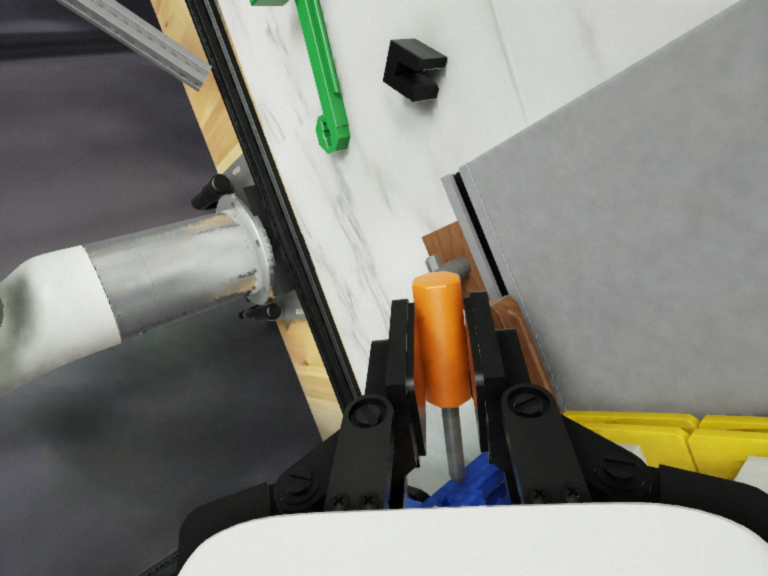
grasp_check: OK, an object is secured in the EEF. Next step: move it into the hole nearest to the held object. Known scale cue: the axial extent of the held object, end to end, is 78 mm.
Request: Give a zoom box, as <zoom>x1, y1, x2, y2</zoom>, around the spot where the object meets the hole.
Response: <zoom>390, 390, 530, 530</zoom>
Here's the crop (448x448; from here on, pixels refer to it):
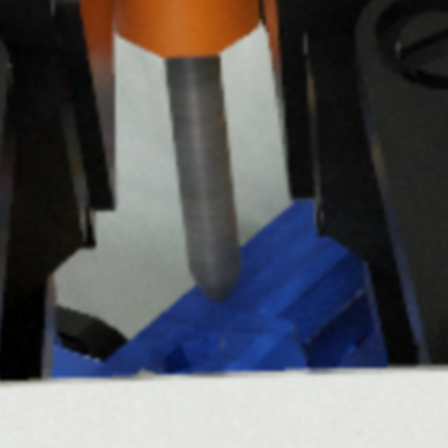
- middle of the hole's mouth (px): [187, 347]
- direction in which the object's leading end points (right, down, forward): [0.14, 0.94, 0.30]

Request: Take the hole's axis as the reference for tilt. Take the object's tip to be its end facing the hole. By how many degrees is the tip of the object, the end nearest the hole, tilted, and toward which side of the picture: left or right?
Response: 13° to the left

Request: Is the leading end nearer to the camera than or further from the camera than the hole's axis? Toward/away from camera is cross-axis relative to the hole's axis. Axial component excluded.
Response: further

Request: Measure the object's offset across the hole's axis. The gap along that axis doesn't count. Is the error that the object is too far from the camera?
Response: Yes

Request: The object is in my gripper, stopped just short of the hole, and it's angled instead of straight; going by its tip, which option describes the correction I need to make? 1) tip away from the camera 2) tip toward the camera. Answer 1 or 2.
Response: 2
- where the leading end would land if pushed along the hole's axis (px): [227, 317]
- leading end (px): [217, 294]
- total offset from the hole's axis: 6 mm
